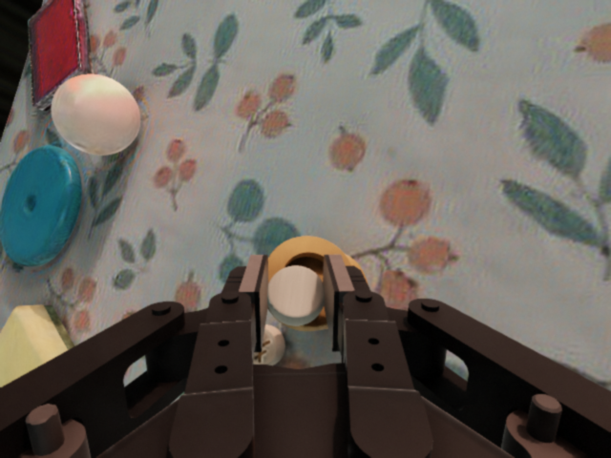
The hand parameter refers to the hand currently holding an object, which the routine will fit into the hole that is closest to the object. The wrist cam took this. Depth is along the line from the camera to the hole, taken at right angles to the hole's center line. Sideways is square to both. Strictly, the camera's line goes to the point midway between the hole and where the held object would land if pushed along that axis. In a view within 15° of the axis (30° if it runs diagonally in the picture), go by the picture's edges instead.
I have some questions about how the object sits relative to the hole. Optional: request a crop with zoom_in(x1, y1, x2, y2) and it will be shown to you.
zoom_in(220, 230, 380, 390)
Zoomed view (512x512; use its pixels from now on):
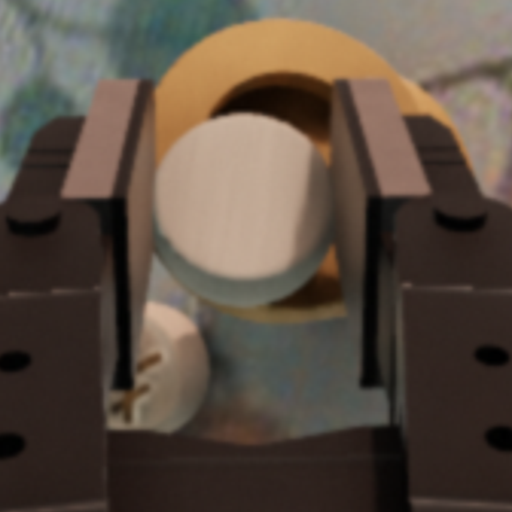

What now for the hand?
Tilt the object's tail end 11 degrees right and 4 degrees to the near side, pivoting on its leading end. Shift the object 0.8 mm right and 12.9 mm to the far side. Then push it straight in.
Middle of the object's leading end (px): x=243, y=223
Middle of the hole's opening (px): x=289, y=156
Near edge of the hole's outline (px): x=244, y=234
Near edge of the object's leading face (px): x=199, y=299
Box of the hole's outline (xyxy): [198, 71, 378, 247]
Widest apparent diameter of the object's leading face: 176 px
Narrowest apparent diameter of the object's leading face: 165 px
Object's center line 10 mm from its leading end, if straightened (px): x=254, y=204
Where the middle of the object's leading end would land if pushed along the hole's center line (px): x=239, y=231
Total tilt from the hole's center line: 12 degrees
